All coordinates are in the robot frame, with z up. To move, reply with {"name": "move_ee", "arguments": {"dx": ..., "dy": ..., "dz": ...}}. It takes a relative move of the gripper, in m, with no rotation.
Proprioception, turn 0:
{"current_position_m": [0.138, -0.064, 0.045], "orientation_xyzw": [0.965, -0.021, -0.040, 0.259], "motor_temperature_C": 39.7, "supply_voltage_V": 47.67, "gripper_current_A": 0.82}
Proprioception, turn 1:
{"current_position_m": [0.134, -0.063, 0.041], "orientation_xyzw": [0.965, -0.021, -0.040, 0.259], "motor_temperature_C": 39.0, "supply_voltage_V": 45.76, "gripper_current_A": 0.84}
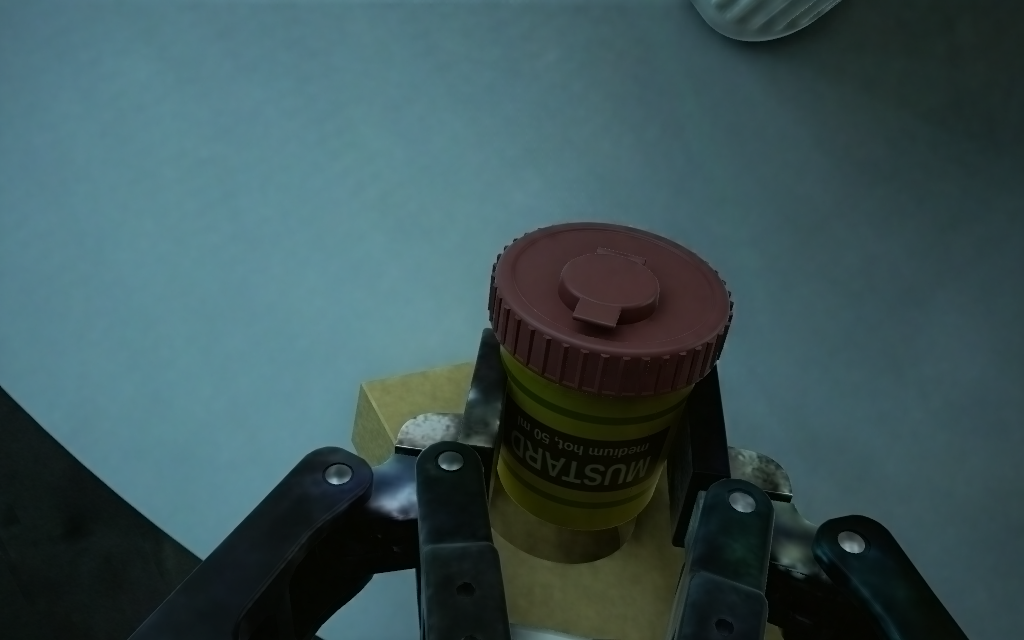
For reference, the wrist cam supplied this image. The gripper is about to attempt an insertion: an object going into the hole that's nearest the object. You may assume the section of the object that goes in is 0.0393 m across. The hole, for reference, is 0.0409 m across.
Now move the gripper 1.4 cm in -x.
{"name": "move_ee", "arguments": {"dx": -0.014, "dy": 0.000, "dz": 0.000}}
